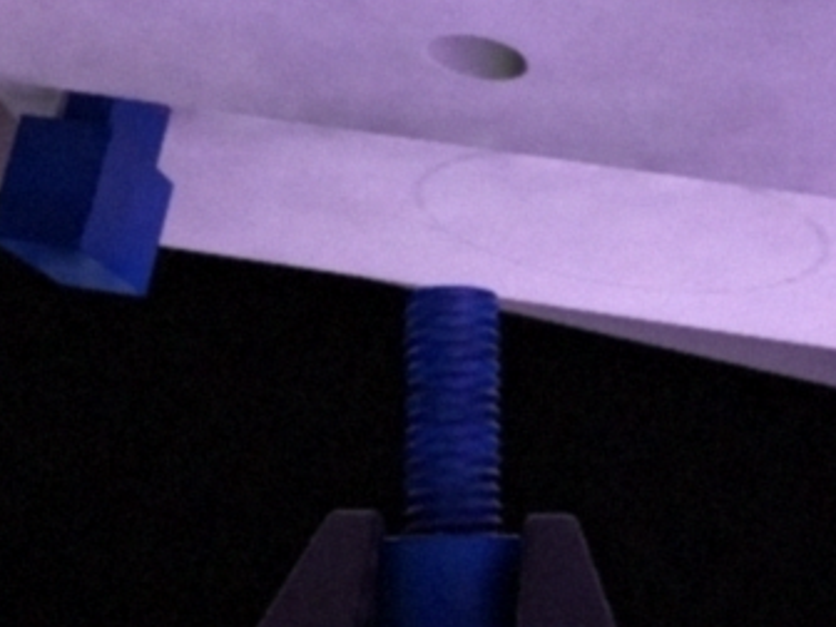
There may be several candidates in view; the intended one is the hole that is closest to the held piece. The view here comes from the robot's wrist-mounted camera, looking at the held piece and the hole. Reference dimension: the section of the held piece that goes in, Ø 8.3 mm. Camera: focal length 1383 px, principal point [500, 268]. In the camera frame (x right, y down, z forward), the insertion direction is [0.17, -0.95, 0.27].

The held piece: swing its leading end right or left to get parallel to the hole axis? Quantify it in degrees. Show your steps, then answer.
Leading end at [452, 296]
20 mm back along its center line: [455, 536]
If it were straight, that would be at [407, 532]
The difference has a component of 47.8 px right
At about 12.36 px/mm, that's 47.8 / 12.36 = 3.9 mm
Its tail end leans asin(3.9 / 20) = 11° that way, so its leading end points left
Answer: Right, 11°
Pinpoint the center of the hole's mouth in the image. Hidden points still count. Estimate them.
[476, 59]
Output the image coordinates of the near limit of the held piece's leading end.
[454, 284]
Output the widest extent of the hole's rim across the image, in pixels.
102 px
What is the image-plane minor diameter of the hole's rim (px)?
41 px
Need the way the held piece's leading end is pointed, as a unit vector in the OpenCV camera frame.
[-0.02, -0.97, 0.26]
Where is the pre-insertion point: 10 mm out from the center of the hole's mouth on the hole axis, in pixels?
[455, 164]
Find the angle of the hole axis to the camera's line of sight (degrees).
66°
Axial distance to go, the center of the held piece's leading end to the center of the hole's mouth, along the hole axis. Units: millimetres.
21.7 mm
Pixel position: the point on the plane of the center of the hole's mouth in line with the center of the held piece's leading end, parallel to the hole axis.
[496, 64]
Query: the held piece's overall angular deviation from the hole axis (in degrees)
11°
